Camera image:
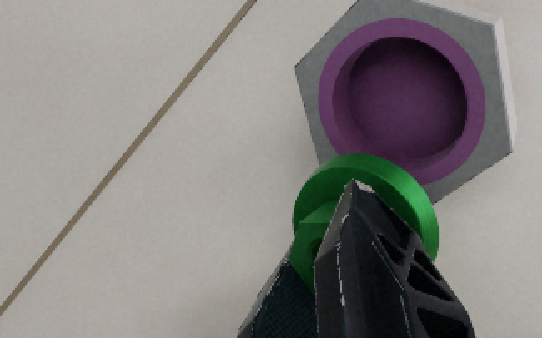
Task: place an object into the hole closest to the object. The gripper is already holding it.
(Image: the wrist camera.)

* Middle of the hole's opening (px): (396, 107)
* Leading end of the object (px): (365, 225)
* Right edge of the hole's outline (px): (467, 114)
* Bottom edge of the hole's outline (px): (393, 171)
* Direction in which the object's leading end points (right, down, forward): [0.43, -0.23, 0.87]
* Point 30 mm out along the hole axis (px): (364, 135)
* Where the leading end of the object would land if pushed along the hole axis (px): (393, 185)

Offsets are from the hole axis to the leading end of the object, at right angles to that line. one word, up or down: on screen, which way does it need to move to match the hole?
up

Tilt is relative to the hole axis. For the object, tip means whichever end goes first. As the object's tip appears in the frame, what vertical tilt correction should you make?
Tip tilted up

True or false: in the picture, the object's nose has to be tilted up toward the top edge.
True

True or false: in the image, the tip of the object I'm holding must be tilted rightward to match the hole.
False

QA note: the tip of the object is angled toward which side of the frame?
Right
